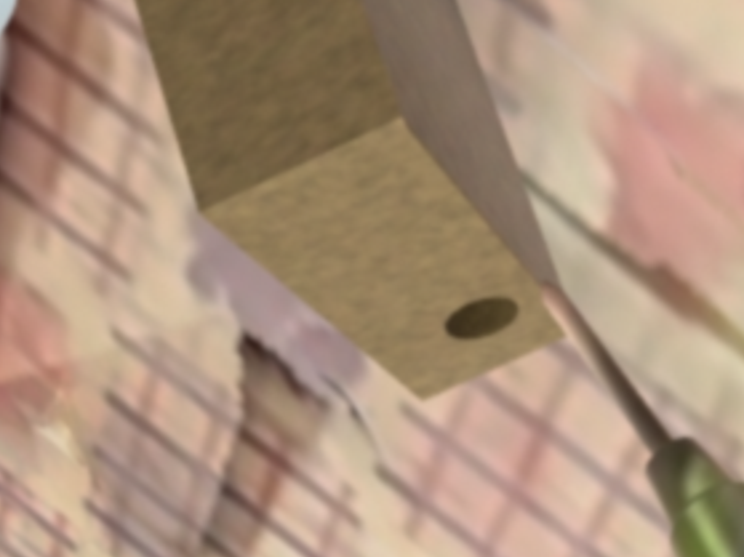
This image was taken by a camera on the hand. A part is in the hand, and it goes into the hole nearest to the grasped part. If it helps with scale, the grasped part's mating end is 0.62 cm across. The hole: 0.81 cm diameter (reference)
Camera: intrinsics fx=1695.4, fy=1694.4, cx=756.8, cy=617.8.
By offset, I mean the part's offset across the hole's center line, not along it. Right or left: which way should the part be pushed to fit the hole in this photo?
It should be pushed to the left.
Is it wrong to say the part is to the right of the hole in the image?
No
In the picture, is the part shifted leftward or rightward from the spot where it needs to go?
It's shifted rightward.
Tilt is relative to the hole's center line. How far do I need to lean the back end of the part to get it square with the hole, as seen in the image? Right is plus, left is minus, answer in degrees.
-12°
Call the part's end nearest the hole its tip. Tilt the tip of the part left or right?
Right
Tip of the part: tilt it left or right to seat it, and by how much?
Right by 12°
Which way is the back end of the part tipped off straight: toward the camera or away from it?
The back end is tipped toward the camera.
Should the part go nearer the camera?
No
